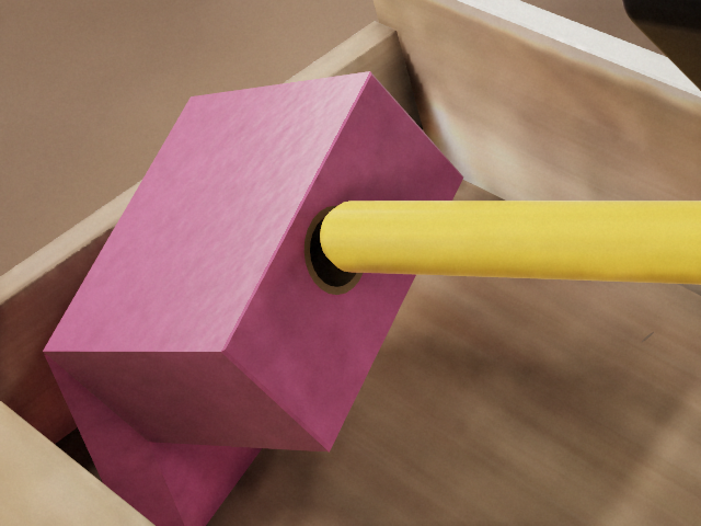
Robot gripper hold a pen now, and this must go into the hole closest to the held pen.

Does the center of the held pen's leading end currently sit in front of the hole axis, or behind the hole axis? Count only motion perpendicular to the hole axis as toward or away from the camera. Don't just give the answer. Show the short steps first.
Leading end at (339, 235), hole at (336, 250)
Gap along the axis ≈ 6.9 mm
Pushed straight in, it lands at (316, 237)
Its miss has a component of 19.4 px toward the viewer
Scale that way ≈ 3.4 px/mm
Offset = 19.4 / 3.4 = 5.7 mm
So: In front
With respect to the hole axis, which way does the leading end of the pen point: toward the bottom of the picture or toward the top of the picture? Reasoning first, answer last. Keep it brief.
Leading end at (339, 235)
50 mm back along its center line: (529, 237)
If it were straight, that would be at (523, 225)
The difference has a component of 12.4 px toward the bottom of the picture
At about 5.26 px/mm, that's 12.4 / 5.26 = 2.4 mm
Its tail end leans asin(2.4 / 50) = 3° that way, so its leading end points toward the top of the picture
So: Up
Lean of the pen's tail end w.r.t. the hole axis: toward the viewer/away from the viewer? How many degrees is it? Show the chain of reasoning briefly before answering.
Leading end at (339, 235)
50 mm back along its center line: (529, 237)
If it were straight, that would be at (523, 225)
The difference has a component of 6.1 px away from the viewer
At about 3.41 px/mm, that's 6.1 / 3.41 = 1.8 mm
Its tail end leans asin(1.8 / 50) = 2° that way, so its leading end points toward the viewer
So: Away, 2 degrees
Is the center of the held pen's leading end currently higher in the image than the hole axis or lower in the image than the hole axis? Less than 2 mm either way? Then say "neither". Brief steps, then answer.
Leading end at (339, 235), hole at (336, 250)
Gap along the axis ≈ 6.9 mm
Pushed straight in, it lands at (316, 237)
Its miss has a component of 14.0 px toward the top of the picture
Scale that way ≈ 4.73 px/mm
Offset = 14.0 / 4.73 = 3.0 mm
So: Higher
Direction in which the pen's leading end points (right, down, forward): [-0.73, -0.02, 0.68]
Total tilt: 3 degrees
